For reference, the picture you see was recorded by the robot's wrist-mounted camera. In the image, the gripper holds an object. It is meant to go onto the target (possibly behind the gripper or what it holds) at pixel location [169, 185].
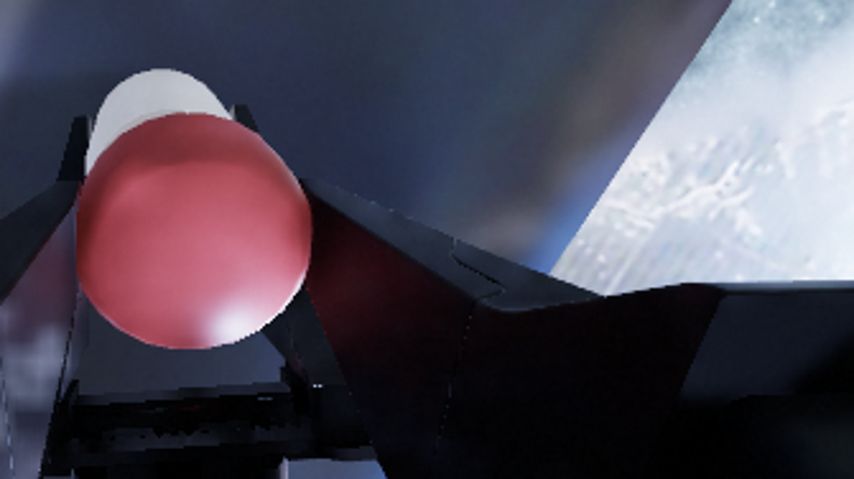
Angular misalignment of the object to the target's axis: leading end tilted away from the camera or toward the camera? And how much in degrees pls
6° toward
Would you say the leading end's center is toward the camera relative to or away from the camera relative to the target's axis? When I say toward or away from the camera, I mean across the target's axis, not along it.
Away
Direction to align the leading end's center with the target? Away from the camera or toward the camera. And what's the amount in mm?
1.8 mm toward
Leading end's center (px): (186, 217)
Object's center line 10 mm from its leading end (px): (192, 241)
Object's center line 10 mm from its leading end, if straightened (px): (191, 236)
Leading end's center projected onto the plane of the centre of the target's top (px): (180, 191)
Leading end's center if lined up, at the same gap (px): (173, 210)
